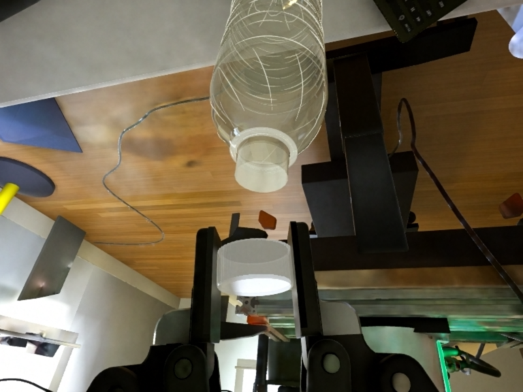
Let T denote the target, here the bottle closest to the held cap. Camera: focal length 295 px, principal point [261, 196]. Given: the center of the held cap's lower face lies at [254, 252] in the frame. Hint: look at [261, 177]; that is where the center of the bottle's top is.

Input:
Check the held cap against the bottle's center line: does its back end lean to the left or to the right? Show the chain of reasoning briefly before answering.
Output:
Leading end at [254, 252]
10 mm back along its center line: [255, 278]
If it were straight, that would be at [252, 278]
The difference has a component of 3.3 px to the right
At about 2.7 px/mm, that's 3.3 / 2.7 = 1.2 mm
Its back end leans asin(1.2 / 10) = 7° that way, so its leading end points to the left
Answer: right

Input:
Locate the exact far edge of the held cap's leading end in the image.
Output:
[253, 264]

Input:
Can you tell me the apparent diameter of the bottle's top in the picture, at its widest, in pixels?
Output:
54 px

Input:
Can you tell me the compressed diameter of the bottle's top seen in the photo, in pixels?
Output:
32 px

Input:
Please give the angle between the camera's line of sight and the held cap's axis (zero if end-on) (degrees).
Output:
70°

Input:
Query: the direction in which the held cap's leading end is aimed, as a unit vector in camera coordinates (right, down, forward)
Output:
[-0.05, -0.86, 0.52]

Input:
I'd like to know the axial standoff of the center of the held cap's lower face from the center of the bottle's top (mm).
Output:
34.7 mm

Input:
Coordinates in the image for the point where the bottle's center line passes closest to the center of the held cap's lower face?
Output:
[254, 250]

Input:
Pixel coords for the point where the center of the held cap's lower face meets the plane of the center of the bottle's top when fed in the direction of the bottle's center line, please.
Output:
[261, 180]

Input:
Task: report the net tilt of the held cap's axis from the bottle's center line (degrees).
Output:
7°
